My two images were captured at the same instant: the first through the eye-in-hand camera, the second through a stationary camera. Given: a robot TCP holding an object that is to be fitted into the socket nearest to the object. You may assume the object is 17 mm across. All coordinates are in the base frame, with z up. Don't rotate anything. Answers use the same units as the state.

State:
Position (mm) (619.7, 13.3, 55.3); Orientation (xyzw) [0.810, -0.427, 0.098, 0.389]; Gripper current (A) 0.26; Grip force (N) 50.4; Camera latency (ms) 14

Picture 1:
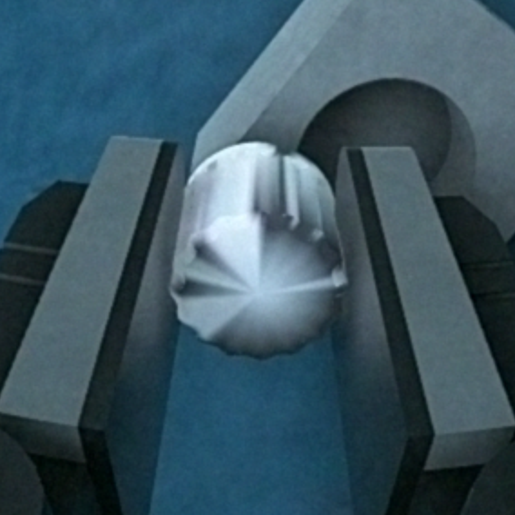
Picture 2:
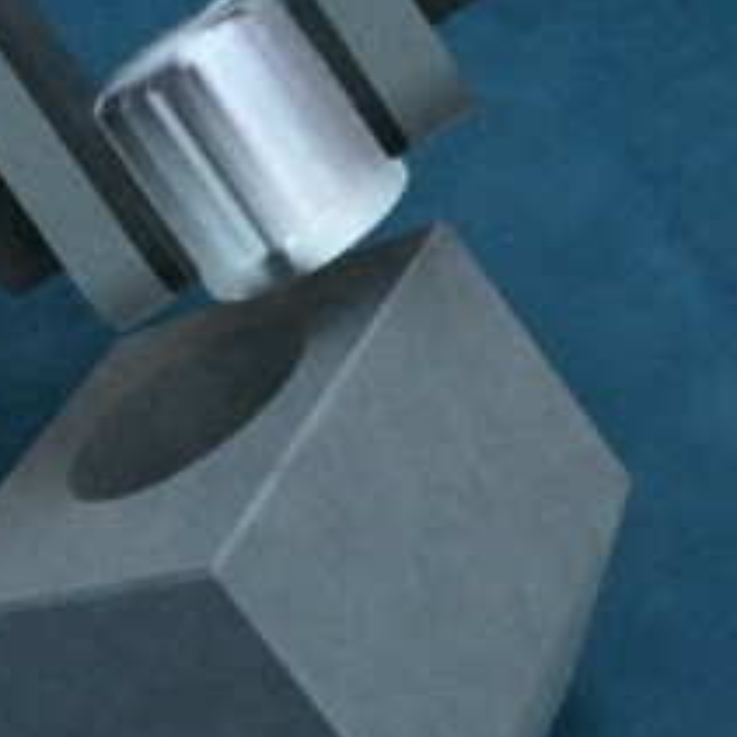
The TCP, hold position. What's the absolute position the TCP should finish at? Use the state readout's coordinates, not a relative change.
(619.7, 13.3, 55.3)
